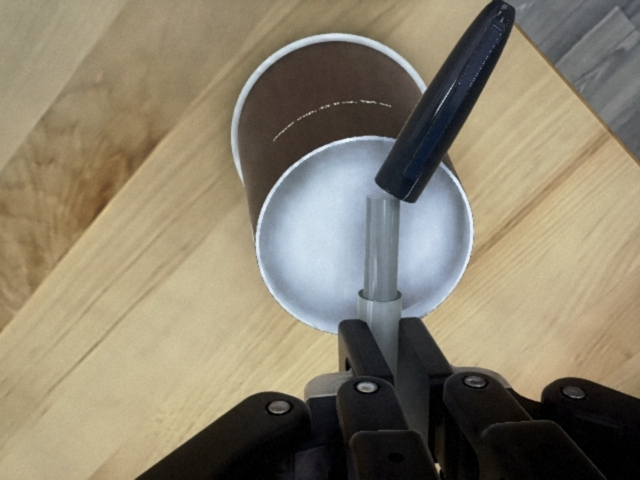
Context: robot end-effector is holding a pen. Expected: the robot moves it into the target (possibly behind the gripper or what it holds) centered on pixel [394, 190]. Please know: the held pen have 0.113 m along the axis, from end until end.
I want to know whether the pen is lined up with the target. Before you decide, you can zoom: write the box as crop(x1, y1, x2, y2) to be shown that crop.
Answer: crop(300, 140, 450, 290)
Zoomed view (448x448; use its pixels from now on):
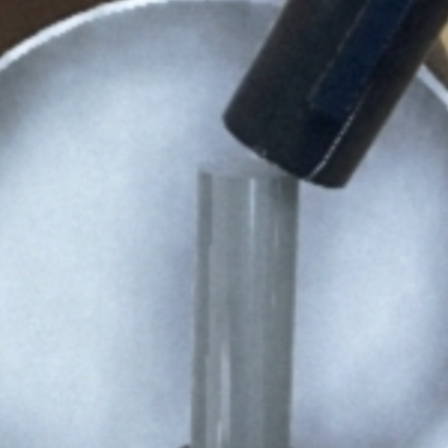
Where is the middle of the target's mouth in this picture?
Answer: (282, 152)
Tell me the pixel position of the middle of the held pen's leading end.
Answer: (248, 168)
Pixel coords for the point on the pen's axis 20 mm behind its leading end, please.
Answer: (241, 389)
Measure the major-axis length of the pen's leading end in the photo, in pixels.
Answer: 104 px
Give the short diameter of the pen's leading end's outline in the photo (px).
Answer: 19 px
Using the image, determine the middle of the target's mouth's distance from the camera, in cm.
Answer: 16.2 cm
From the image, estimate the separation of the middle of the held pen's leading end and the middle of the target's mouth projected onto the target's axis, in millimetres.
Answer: 3 mm
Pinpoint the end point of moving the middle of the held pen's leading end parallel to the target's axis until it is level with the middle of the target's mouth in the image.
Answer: (263, 142)
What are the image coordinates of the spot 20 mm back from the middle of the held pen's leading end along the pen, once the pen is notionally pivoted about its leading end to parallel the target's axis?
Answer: (137, 355)
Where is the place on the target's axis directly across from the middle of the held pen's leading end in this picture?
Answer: (267, 177)
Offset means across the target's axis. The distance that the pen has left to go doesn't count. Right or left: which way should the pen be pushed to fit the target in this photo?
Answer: It should be pushed to the right.
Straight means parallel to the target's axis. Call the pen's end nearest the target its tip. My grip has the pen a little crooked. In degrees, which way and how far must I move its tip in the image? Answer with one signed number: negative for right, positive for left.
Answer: -28°
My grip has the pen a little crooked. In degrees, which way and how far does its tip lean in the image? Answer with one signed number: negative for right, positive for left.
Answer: 28°
